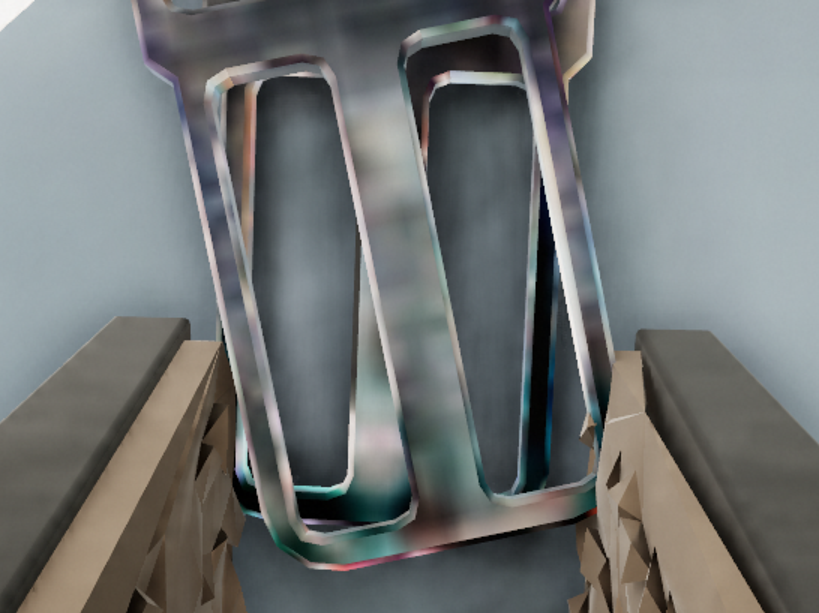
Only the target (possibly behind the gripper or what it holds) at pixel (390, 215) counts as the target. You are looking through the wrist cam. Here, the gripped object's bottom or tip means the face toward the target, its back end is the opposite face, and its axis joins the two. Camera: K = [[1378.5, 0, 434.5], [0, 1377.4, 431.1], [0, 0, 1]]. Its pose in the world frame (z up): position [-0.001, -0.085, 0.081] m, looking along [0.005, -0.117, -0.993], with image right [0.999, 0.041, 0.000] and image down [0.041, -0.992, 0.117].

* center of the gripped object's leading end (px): (393, 206)
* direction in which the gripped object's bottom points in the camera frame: [-0.02, -0.03, 1.00]
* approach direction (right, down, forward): [0.00, -0.12, 0.99]
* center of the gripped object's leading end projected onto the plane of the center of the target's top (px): (396, 210)

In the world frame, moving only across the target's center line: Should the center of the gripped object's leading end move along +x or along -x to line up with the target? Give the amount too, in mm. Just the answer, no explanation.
-x, 0.3 mm

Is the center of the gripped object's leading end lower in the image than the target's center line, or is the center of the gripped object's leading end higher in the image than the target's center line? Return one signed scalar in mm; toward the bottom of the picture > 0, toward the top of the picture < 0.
-0.3

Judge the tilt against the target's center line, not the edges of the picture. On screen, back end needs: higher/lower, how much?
Lower, 5°

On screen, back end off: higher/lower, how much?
Higher, 5°

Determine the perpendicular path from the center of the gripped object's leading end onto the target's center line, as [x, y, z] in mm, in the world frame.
[-0.3, -0.3, 0.0]

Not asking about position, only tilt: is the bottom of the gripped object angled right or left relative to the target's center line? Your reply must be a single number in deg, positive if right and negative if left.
-1

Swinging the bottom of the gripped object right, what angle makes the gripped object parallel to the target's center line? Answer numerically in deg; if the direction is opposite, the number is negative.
+1

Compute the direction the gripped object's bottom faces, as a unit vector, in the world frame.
[-0.01, -0.08, -1.00]

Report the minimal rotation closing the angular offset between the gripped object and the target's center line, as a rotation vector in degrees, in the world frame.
[5, -1, 0]
